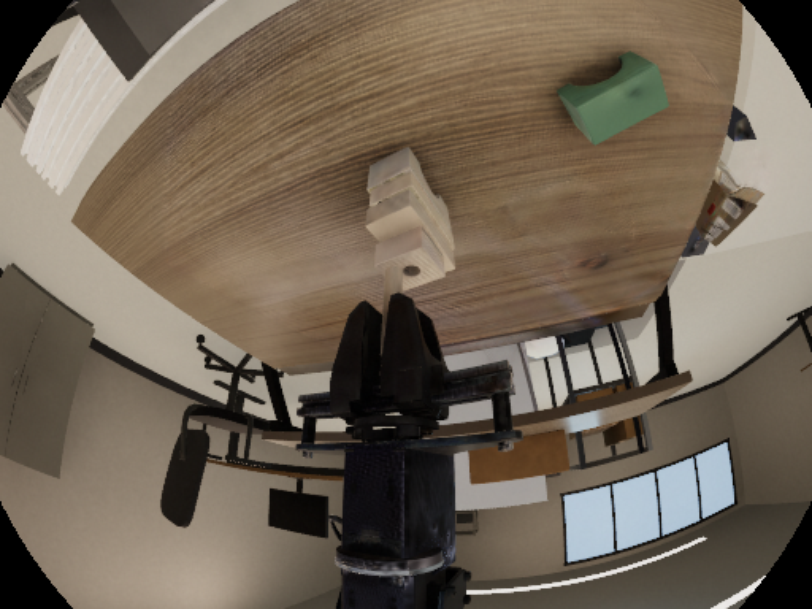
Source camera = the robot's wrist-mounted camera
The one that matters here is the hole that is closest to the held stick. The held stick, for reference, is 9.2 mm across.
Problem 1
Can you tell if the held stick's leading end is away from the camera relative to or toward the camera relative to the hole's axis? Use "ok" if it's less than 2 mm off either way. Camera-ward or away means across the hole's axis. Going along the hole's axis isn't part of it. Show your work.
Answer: Leading end at x=393, y=271, hole at x=411, y=271
Gap along the axis ≈ 6.3 mm
Pushed straight in, it lands at x=394, y=262
Its miss has a component of 9.4 px toward the camera
Scale that way ≈ 1.17 px/mm
Offset = 9.4 / 1.17 = 8.0 mm
Answer: Toward

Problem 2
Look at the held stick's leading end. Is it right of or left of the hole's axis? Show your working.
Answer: Leading end at x=393, y=271, hole at x=411, y=271
Gap along the axis ≈ 6.3 mm
Pushed straight in, it lands at x=394, y=262
Its miss has a component of 17.5 px left
Scale that way ≈ 1.84 px/mm
Offset = 17.5 / 1.84 = 9.5 mm
Answer: Left

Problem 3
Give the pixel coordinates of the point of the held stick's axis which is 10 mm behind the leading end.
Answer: x=393, y=287

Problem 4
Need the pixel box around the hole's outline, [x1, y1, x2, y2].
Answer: [402, 266, 420, 276]

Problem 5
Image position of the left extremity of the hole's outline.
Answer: x=402, y=271

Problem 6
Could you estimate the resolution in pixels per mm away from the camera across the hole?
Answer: 1.1

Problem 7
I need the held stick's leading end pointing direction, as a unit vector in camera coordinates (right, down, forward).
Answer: [0.01, -0.84, 0.55]

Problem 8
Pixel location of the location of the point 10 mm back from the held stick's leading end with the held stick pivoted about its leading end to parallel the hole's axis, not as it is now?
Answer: x=393, y=287

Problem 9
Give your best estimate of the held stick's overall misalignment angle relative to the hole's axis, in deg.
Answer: 1°
